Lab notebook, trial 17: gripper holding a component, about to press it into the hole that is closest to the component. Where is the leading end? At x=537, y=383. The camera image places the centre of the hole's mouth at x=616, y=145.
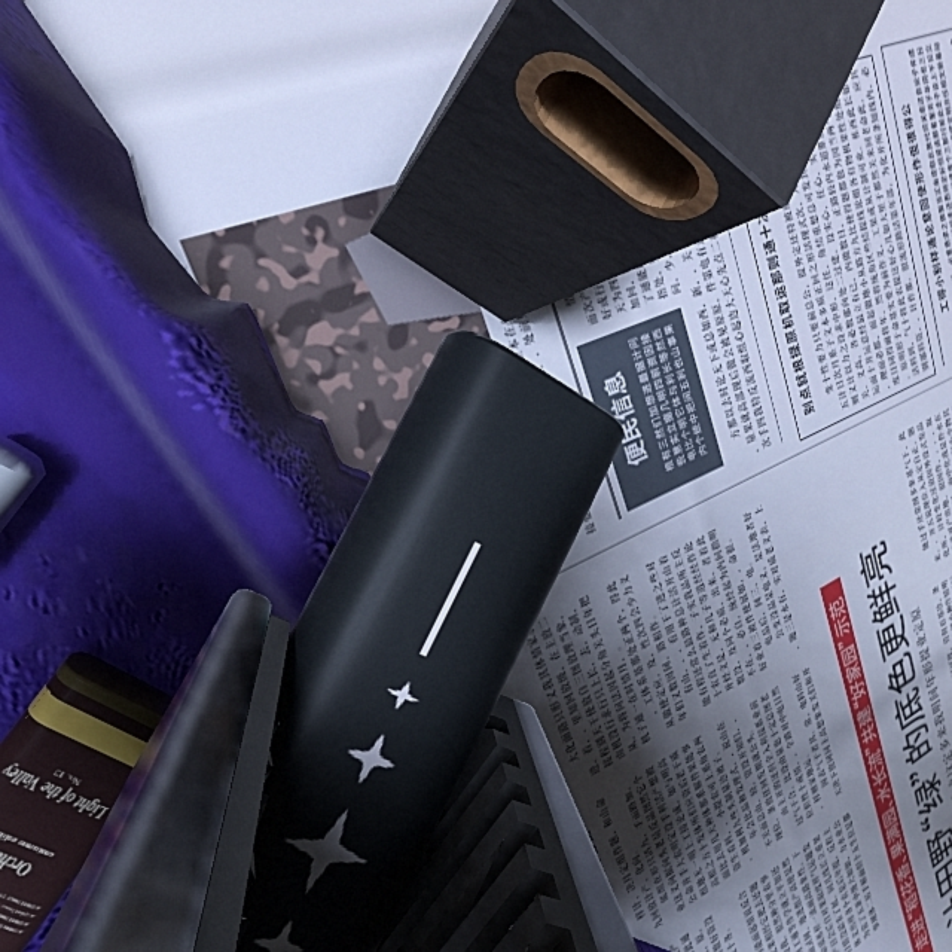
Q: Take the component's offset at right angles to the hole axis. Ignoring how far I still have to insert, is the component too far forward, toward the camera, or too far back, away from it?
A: It's too far forward.
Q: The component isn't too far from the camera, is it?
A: No, it isn't.
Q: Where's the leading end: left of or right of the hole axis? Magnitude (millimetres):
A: 4.0 mm right
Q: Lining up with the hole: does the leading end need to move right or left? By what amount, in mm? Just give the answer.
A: 4.0 mm left
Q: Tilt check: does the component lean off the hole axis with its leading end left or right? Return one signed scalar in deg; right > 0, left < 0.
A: 0
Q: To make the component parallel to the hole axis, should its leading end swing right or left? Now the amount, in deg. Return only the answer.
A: 0 degrees
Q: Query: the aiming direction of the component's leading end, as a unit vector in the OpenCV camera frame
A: [0.45, -0.89, 0.09]
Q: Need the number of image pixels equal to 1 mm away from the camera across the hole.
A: 5.9
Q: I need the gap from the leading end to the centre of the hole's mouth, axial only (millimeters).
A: 30.1
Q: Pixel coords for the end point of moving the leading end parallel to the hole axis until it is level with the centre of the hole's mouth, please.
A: x=663, y=134
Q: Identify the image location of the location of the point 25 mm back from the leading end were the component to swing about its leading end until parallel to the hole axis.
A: x=424, y=608
